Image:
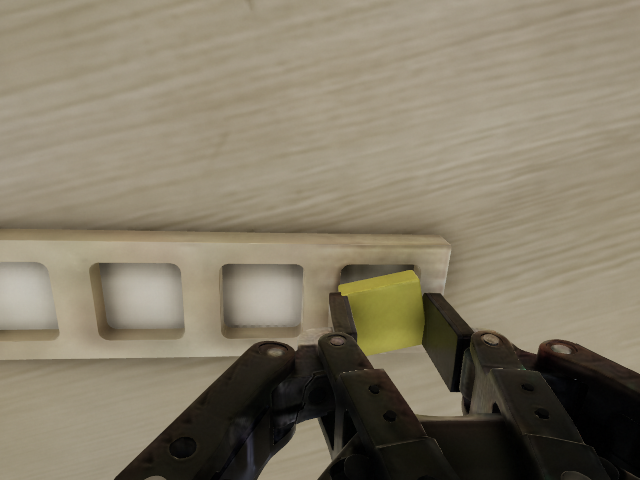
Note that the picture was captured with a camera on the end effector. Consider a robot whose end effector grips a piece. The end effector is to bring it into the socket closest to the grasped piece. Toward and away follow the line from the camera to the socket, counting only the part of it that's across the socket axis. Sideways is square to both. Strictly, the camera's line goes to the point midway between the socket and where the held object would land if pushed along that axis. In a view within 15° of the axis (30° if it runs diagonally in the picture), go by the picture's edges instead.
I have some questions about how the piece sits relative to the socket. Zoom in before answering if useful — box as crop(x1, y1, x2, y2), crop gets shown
crop(290, 210, 460, 380)
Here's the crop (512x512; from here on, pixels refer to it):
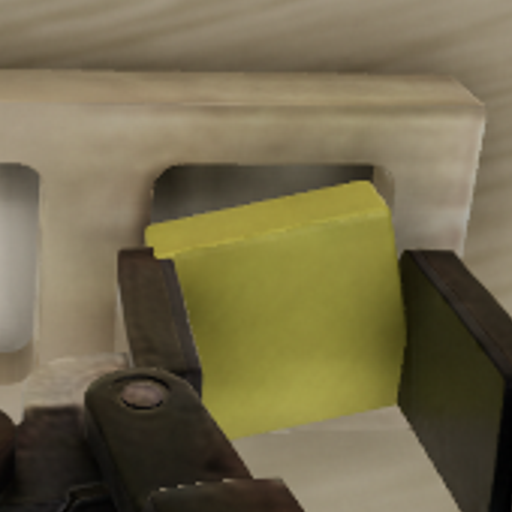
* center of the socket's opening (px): (265, 277)
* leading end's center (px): (271, 295)
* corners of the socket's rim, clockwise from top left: (153, 162), (399, 164), (367, 382), (137, 384)
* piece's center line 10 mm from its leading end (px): (287, 329)
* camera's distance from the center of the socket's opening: 18.4 cm
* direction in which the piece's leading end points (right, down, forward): [-0.06, -0.30, 0.95]
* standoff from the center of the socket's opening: 7.6 mm
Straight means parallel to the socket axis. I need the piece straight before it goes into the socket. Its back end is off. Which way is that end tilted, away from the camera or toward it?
Toward the camera.
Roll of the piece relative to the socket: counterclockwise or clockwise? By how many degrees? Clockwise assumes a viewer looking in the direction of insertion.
counterclockwise, 14°
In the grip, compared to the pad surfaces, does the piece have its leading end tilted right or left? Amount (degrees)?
0°
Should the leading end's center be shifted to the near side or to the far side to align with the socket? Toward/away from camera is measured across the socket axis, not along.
far side
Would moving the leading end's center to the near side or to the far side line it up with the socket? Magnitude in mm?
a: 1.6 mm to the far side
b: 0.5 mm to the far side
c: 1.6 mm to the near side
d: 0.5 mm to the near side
a
